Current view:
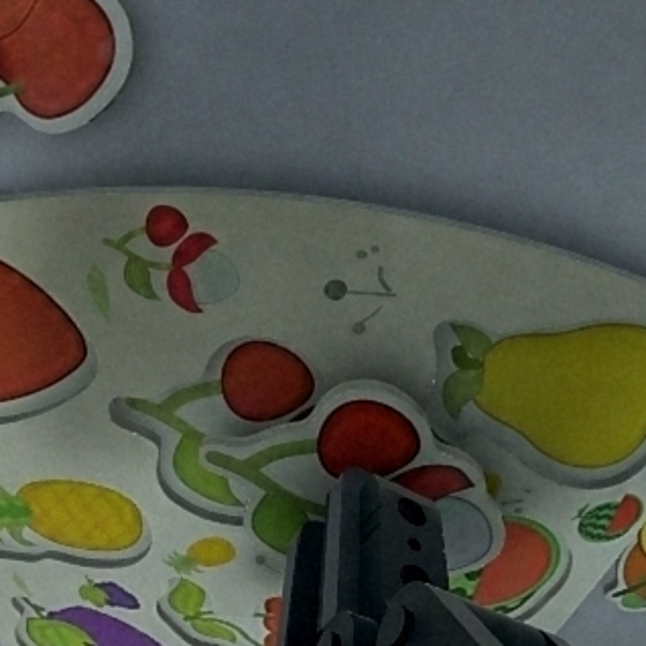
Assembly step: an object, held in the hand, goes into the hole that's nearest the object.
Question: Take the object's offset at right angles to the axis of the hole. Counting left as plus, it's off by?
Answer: -23 mm

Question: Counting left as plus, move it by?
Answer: 23 mm

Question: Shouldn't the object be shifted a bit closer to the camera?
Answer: Yes

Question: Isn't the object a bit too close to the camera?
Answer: No
